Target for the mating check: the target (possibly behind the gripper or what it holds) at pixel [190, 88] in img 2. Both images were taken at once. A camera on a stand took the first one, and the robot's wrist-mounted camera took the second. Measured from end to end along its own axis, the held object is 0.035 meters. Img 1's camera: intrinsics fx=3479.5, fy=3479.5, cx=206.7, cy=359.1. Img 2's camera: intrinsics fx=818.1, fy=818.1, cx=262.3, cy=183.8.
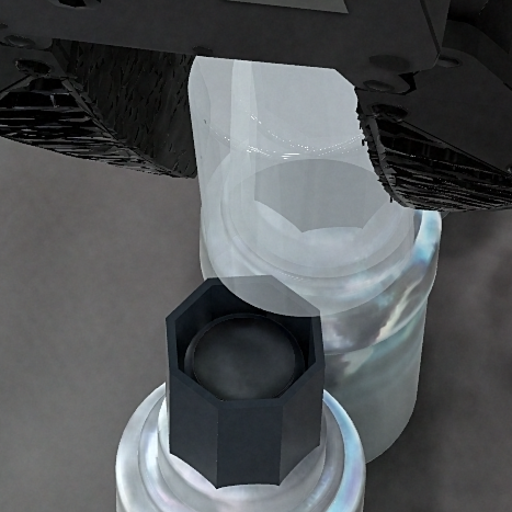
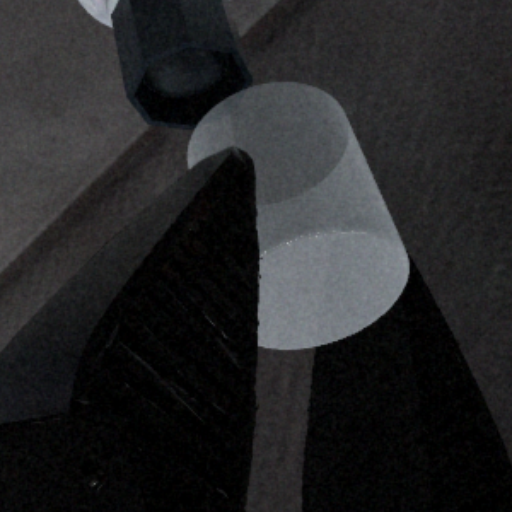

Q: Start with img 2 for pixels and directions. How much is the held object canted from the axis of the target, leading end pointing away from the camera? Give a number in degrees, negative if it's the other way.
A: 8.3
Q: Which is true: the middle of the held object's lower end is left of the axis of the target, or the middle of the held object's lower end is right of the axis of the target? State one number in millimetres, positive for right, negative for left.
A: 11.5
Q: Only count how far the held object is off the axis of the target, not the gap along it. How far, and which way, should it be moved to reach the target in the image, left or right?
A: 11.5 mm left
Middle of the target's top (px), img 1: x=244, y=341
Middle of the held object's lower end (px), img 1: x=310, y=236
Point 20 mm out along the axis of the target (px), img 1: x=247, y=269
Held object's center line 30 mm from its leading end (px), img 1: x=298, y=100
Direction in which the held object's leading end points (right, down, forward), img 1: [0.08, 0.62, 0.78]
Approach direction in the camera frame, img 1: [-0.01, 0.53, 0.85]
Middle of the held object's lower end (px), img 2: x=269, y=148
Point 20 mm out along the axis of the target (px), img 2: x=210, y=164
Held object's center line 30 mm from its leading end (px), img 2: x=309, y=269
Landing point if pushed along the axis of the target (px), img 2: x=246, y=75
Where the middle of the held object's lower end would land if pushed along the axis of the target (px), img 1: x=306, y=306
